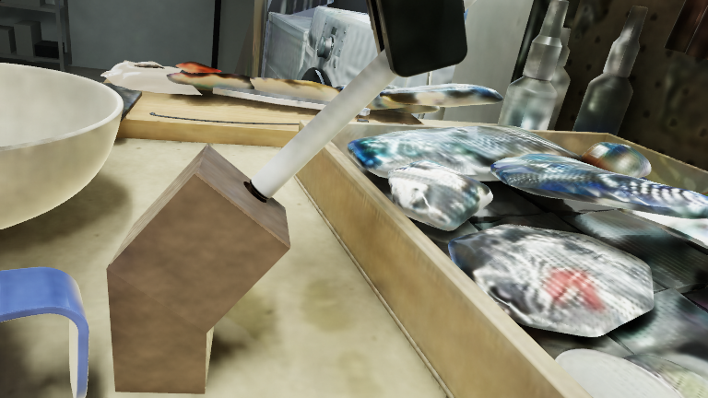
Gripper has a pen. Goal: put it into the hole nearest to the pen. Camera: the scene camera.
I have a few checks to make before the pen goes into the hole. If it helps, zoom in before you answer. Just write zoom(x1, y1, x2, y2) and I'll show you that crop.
zoom(230, 120, 340, 230)
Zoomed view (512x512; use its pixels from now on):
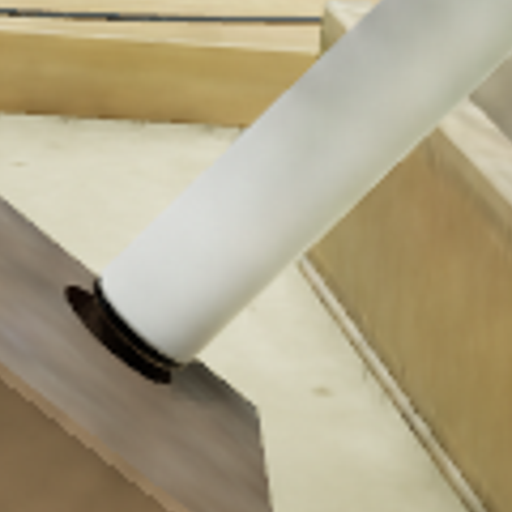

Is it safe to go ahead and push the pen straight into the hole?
Not yet. Swing the pen's back end 2° left, pivoting on its leading end. Then guide it straight in.
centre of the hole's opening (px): (119, 334)
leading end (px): (133, 329)
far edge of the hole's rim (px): (131, 322)
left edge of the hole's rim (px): (66, 286)
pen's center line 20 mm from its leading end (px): (353, 115)
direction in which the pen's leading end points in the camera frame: [-0.73, 0.68, 0.12]

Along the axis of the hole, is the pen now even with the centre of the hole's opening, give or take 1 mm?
yes
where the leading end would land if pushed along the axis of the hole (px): (124, 338)
